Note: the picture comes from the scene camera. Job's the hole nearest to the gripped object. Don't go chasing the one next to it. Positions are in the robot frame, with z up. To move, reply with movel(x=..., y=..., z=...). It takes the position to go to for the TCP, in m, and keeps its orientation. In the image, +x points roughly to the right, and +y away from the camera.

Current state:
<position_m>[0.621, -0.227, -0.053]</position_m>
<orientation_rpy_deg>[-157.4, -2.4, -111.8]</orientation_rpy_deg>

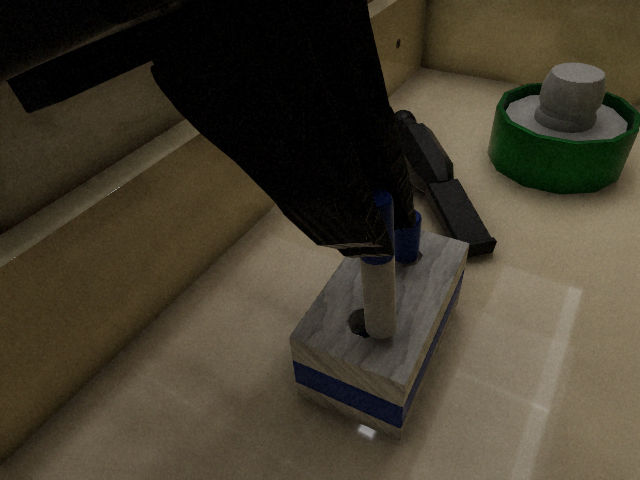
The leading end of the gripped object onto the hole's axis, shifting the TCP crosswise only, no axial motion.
movel(x=0.617, y=-0.223, z=-0.053)
